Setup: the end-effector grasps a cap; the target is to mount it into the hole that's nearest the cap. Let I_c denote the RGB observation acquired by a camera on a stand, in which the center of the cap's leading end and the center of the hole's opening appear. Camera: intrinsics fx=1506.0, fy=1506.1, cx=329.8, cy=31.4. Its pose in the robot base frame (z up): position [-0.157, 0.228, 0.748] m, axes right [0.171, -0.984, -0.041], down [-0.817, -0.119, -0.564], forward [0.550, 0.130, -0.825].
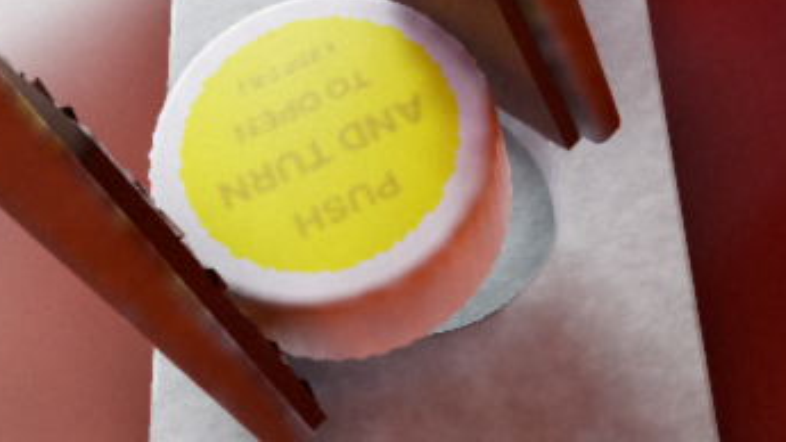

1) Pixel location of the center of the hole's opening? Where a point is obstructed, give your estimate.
(401, 187)

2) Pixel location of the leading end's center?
(345, 199)

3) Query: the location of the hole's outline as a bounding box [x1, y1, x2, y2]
[242, 55, 560, 335]

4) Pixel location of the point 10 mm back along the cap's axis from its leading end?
(327, 160)

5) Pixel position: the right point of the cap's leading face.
(512, 182)

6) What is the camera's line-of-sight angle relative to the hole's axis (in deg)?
28

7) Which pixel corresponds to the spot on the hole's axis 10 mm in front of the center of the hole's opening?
(401, 147)

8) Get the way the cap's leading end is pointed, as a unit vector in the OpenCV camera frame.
[0.20, 0.51, 0.84]

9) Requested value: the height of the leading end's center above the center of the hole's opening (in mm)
17.4

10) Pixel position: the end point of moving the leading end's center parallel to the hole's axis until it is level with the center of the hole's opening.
(349, 266)

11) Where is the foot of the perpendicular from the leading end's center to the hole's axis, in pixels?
(400, 115)

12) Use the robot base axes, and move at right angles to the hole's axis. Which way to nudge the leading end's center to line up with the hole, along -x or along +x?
+x

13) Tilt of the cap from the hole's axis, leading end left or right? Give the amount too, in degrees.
9° right

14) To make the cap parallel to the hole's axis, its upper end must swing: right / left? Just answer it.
right

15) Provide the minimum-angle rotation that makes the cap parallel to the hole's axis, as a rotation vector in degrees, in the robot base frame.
[9, 5, 0]

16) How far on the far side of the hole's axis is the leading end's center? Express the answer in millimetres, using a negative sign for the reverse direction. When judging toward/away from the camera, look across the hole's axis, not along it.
-10.7

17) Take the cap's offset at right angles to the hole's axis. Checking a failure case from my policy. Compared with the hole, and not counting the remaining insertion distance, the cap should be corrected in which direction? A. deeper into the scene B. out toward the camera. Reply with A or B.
A

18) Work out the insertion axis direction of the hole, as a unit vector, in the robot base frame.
[0.00, 0.00, -1.00]

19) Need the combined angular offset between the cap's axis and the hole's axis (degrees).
10
